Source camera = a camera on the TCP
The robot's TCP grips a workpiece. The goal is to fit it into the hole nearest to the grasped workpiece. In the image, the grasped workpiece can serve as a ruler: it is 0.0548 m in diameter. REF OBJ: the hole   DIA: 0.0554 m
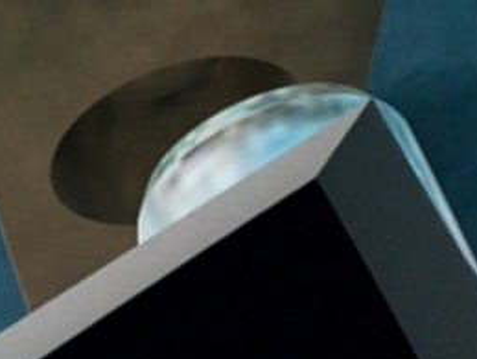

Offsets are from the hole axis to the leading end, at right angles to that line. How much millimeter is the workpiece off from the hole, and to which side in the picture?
13.8 mm to the right
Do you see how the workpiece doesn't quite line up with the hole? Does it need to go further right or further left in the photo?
It needs to go further left.
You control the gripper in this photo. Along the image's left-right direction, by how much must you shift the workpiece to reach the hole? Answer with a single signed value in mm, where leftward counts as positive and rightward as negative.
+13.8 mm
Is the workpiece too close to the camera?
Yes.
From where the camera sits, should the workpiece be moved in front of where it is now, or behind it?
behind
